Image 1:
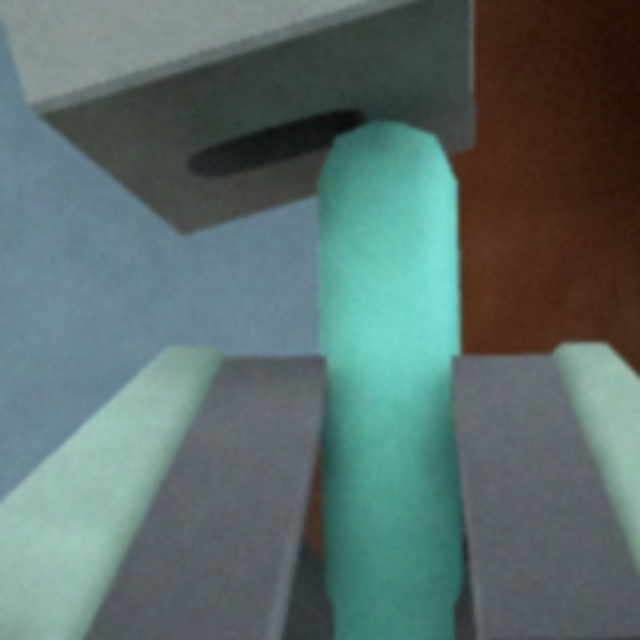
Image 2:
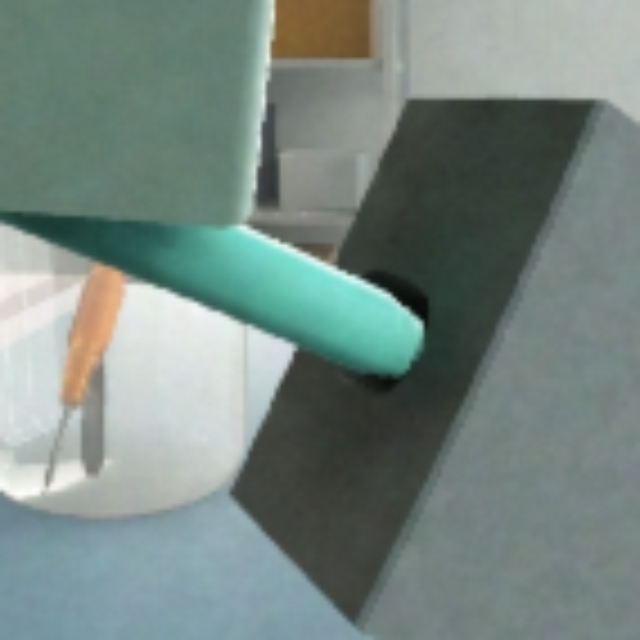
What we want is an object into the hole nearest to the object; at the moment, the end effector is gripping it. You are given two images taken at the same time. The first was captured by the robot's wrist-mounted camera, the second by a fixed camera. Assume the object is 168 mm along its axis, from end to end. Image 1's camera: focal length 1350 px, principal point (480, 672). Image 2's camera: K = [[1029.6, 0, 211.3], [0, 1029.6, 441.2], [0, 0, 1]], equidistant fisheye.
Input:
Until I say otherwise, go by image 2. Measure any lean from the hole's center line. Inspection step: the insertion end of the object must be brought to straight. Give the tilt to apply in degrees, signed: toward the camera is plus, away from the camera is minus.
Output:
-16°
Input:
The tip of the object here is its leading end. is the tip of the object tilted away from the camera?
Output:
no
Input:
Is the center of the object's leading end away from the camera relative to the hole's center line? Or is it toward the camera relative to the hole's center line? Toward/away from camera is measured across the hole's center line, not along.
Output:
Toward
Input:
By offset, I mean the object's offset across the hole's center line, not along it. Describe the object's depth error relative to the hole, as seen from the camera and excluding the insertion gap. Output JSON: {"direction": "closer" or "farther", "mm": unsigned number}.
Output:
{"direction": "closer", "mm": 8}
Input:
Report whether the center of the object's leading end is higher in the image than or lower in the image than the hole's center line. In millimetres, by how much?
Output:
0 mm
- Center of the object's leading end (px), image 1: (386, 126)
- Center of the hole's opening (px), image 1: (278, 144)
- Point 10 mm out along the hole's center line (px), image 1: (317, 277)
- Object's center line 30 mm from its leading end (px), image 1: (392, 530)
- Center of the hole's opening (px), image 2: (374, 330)
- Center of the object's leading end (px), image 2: (414, 351)
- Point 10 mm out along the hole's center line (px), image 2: (269, 282)
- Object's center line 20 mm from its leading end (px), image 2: (159, 236)
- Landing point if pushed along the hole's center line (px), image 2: (423, 355)
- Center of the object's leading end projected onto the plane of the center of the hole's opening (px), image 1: (383, 113)
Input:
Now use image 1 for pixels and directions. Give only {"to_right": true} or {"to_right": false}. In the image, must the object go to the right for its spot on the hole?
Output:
{"to_right": false}
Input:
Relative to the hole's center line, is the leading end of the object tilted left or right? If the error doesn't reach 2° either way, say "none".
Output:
Right
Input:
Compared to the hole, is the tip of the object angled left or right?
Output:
Right.
